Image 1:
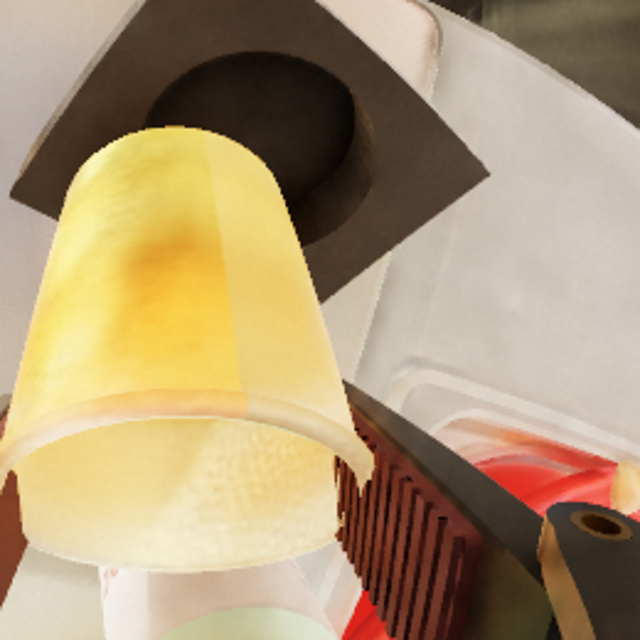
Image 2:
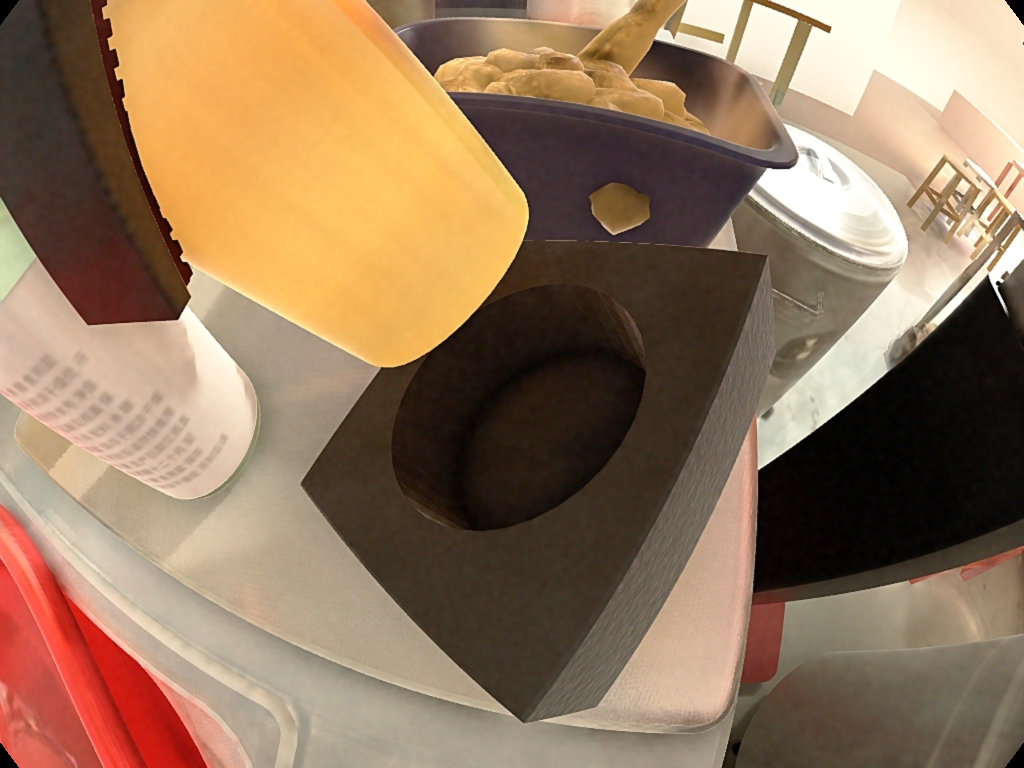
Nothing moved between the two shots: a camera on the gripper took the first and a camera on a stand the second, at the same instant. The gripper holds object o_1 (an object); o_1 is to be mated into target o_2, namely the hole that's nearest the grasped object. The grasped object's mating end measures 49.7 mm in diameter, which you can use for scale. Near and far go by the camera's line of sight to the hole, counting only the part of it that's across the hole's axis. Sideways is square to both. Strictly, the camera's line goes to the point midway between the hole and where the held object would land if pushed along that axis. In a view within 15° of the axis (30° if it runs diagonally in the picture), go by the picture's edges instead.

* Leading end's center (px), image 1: (174, 210)
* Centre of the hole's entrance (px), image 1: (259, 160)
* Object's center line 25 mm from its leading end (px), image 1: (176, 291)
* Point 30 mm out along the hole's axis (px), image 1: (272, 224)
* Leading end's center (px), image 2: (441, 273)
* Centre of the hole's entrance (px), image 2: (502, 389)
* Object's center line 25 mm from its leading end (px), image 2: (347, 193)
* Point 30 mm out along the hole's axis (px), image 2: (402, 279)
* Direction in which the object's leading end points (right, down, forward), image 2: [0.62, 0.48, 0.63]
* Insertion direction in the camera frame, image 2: [0.48, 0.56, 0.68]
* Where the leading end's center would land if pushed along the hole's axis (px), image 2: (486, 327)
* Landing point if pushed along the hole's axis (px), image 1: (175, 175)
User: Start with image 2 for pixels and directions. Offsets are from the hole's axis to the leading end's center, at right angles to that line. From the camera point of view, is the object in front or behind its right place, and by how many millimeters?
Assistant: Behind, 19 mm
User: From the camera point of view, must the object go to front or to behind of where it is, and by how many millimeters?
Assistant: To front, 19 mm
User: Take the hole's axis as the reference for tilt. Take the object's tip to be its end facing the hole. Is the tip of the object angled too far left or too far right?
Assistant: Too far right
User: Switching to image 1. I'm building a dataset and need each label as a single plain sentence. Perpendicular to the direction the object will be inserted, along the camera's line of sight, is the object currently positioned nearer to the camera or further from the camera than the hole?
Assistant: It is positioned further from the camera.
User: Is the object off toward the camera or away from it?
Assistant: away
